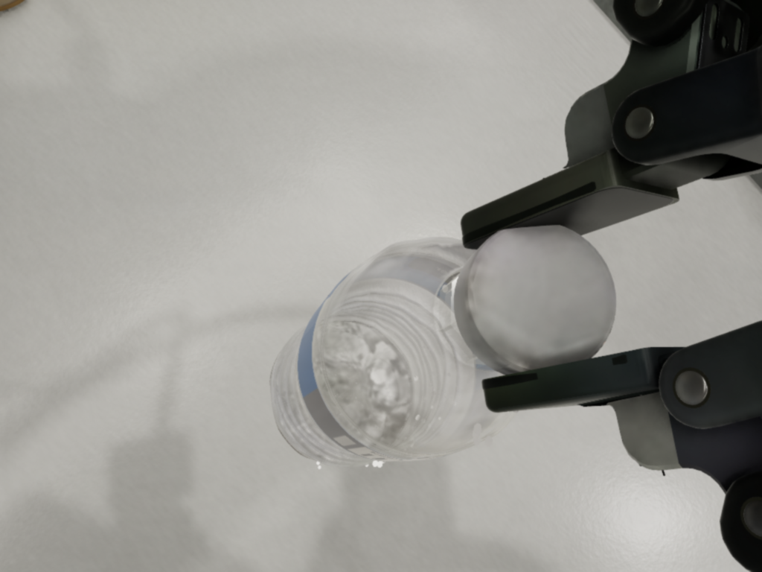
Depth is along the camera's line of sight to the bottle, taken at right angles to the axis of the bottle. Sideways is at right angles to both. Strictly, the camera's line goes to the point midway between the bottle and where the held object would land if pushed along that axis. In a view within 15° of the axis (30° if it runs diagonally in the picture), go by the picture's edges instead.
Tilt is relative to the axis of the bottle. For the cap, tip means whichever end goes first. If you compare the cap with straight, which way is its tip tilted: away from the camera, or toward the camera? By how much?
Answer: Away from the camera, 7 degrees
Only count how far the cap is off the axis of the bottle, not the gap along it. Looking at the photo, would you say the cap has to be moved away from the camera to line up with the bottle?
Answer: Yes
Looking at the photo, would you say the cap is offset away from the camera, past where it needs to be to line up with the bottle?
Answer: No
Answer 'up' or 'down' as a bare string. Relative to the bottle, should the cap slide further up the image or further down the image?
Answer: up
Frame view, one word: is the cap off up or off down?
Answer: down
